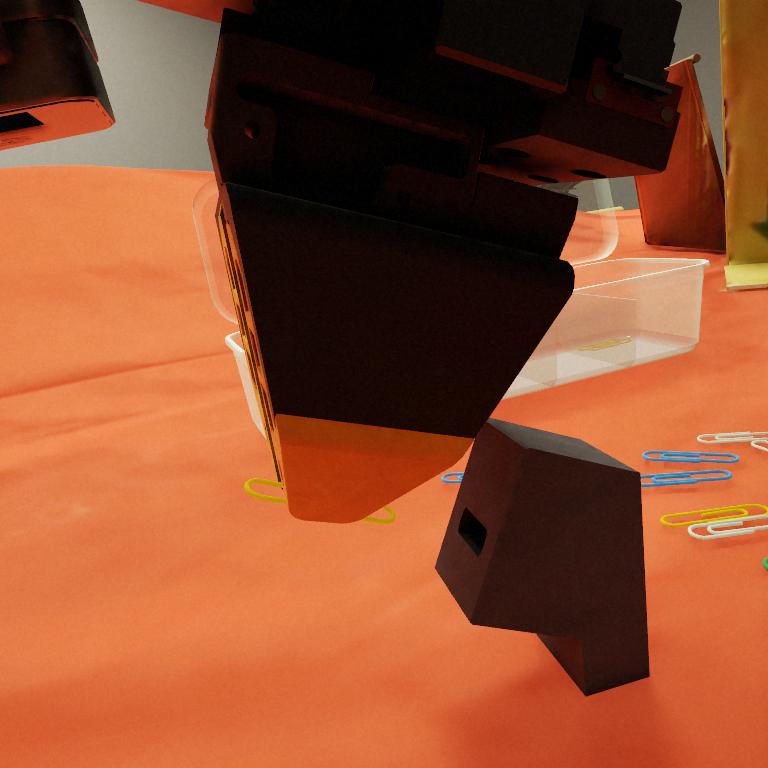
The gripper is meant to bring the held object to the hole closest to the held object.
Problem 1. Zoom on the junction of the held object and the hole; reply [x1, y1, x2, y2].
[380, 440, 530, 590]
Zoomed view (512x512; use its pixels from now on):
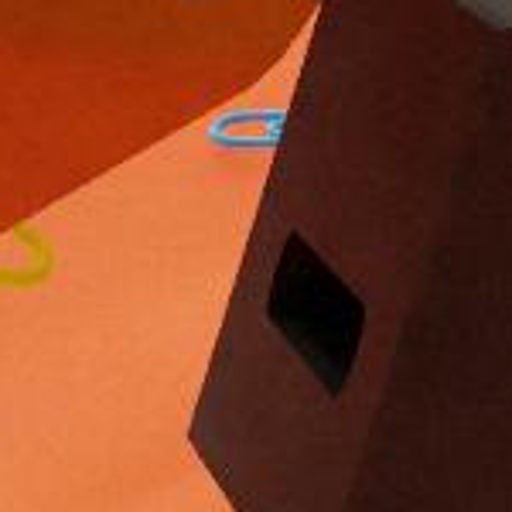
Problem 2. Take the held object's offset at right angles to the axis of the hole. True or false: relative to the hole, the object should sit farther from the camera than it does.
False
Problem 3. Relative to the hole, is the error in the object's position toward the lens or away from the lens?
Away from the lens
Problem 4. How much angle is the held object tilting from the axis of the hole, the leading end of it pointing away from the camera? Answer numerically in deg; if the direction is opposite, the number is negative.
+3.4
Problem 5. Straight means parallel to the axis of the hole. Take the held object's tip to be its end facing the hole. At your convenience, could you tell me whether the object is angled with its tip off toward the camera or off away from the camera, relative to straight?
Away
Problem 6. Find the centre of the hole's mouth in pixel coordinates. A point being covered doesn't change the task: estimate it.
(313, 310)
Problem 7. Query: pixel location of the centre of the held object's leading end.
(51, 255)
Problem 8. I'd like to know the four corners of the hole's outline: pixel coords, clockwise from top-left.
(289, 223), (369, 312), (339, 405), (262, 309)
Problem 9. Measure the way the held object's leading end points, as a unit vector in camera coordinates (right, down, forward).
[0.91, 0.22, 0.34]
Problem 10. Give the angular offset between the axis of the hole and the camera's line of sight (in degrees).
63.9°
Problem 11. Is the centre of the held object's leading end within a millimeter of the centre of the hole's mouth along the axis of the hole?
No
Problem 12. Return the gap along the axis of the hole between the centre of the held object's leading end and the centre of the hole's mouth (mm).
15.7 mm
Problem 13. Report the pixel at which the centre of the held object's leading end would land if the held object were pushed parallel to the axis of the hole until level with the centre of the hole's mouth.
(263, 293)
